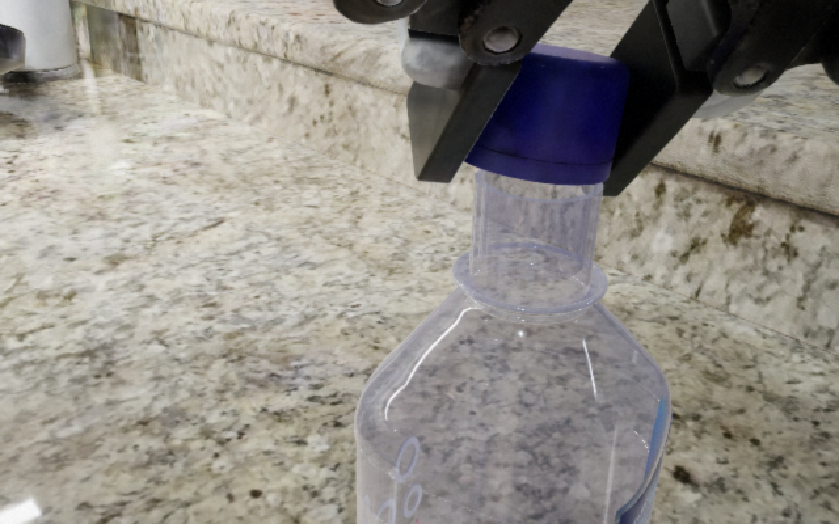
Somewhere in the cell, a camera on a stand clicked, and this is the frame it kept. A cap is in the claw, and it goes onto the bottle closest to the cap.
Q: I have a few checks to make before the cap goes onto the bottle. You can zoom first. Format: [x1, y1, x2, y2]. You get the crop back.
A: [460, 0, 690, 230]
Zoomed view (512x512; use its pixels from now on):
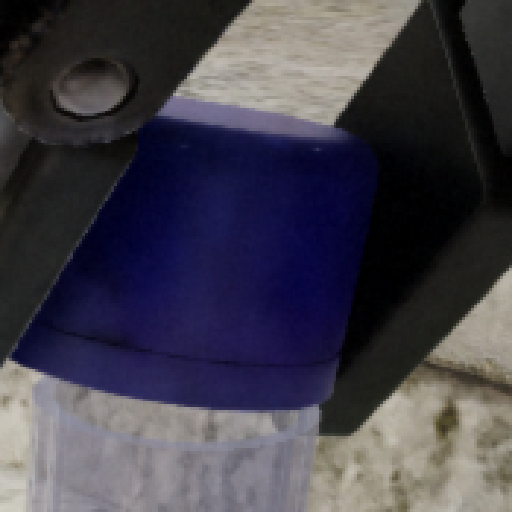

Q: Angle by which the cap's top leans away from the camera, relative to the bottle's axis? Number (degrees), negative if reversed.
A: 5

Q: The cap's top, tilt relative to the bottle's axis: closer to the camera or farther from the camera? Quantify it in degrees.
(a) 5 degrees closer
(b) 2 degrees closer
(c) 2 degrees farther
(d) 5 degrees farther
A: d

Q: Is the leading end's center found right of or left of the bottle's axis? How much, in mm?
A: left, 2.1 mm

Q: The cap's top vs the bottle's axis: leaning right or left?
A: right

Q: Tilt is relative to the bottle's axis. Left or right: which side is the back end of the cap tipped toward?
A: Right

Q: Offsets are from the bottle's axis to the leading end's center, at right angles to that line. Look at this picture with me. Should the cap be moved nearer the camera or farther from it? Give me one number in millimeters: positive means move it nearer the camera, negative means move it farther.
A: +1.7 mm

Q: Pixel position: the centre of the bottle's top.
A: (175, 399)

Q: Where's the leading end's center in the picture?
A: (155, 362)

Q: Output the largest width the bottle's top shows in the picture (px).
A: 288 px

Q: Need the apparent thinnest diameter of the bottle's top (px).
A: 92 px

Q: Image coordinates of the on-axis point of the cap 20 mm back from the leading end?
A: (199, 134)

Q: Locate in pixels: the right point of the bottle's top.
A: (321, 411)

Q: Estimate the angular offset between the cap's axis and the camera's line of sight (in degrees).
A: 78 degrees

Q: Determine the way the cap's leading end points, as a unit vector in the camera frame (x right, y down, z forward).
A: [-0.14, 0.93, 0.35]

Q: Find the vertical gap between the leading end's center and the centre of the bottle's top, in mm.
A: 2.8 mm

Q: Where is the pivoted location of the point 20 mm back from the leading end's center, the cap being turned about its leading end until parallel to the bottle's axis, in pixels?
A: (176, 135)

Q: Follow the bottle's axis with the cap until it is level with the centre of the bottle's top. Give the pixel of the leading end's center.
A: (152, 391)
